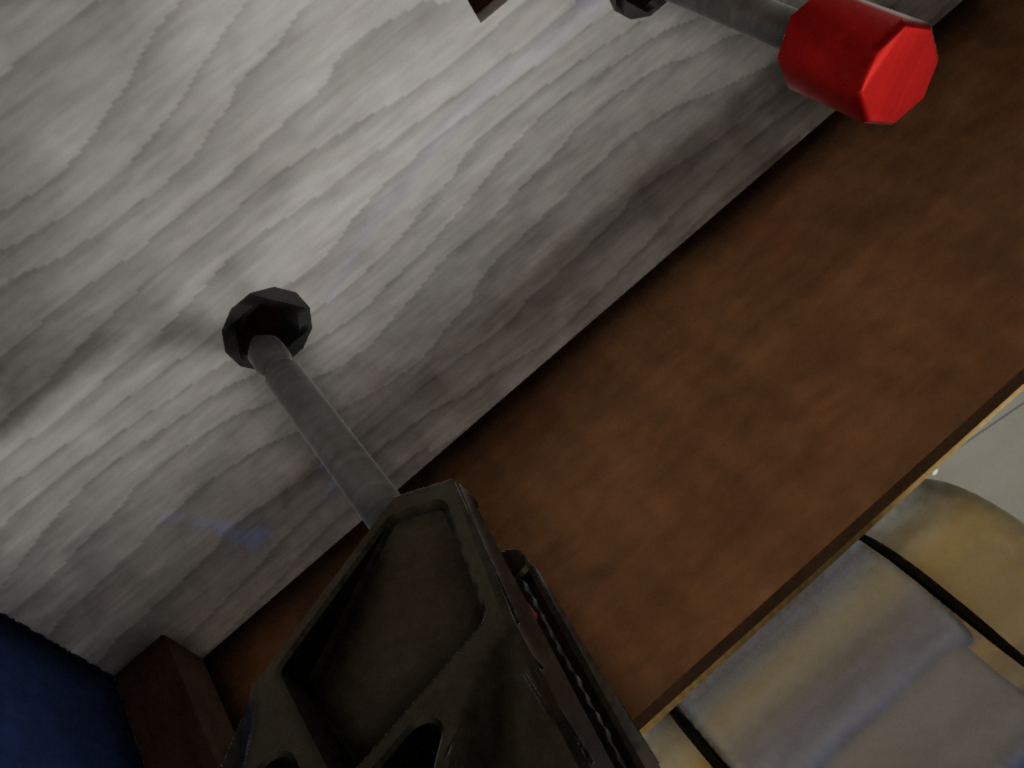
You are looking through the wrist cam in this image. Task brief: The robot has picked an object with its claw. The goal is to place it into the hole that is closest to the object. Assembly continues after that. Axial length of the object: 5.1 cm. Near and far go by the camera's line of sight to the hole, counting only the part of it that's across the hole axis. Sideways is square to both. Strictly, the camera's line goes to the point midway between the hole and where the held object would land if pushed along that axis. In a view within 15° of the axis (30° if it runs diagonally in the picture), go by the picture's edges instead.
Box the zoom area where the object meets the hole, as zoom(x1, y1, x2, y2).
zoom(140, 280, 380, 520)
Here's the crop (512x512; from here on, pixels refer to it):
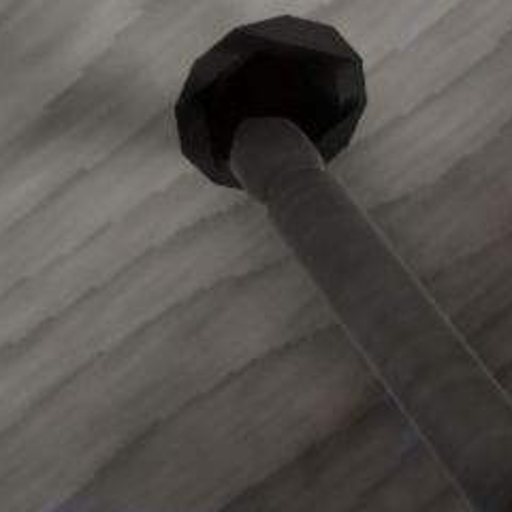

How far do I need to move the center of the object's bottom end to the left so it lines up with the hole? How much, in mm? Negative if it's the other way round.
-1.6

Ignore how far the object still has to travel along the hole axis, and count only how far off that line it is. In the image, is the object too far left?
Yes

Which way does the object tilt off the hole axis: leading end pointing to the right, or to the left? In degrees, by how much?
left, 1 degree

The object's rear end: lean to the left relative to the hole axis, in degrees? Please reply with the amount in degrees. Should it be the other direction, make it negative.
-1

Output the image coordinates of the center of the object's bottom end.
(250, 129)

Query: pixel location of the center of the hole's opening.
(273, 105)

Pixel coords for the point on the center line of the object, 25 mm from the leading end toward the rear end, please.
(447, 394)

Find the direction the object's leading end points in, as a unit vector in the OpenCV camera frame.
[-0.50, -0.49, 0.71]

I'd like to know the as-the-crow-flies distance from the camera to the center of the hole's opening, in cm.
12.5 cm

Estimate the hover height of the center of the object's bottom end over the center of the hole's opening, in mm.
1.0 mm

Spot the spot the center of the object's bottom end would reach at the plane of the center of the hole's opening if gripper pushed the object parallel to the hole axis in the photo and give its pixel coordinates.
(244, 120)

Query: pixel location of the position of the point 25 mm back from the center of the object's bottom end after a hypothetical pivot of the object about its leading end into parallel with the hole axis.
(441, 400)
